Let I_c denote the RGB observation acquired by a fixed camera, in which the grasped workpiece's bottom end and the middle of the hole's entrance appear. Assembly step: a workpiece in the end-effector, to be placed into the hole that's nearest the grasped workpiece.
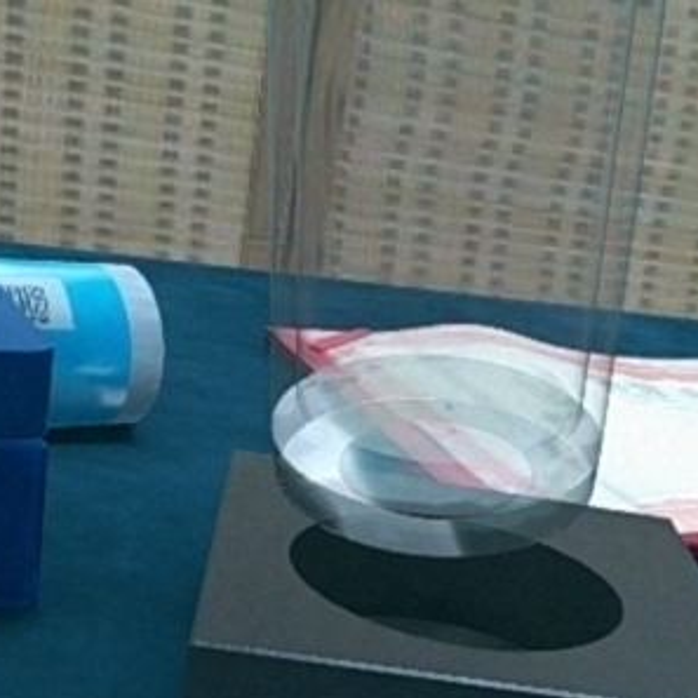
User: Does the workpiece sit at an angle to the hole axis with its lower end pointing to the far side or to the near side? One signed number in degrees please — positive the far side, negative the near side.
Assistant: +13
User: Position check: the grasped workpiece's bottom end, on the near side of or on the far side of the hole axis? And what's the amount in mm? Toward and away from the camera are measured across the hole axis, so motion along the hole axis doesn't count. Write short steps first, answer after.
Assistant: Lower end at (434, 471), hole at (457, 576)
Gap along the axis ≈ 17.8 mm
Pushed straight in, it lands at (419, 550)
Its miss has a component of 18.1 px to the far side
Scale that way ≈ 1.7 px/mm
Offset = 18.1 / 1.7 = 10.6 mm
So: far side, 10.6 mm
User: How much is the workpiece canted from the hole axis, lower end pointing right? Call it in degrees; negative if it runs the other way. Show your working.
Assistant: Lower end at (434, 471)
50 mm back along its center line: (450, 236)
If it were straight, that would be at (481, 225)
The difference has a component of 26.2 px left
At about 5.28 px/mm, that's 26.2 / 5.28 = 5.0 mm
Its top leans asin(5.0 / 50) = 6° that way, so its lower end points right
So: +6
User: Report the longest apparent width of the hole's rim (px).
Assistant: 340 px
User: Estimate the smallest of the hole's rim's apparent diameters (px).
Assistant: 123 px
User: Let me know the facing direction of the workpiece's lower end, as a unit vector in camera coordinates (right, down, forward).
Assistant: [-0.07, 0.79, 0.61]
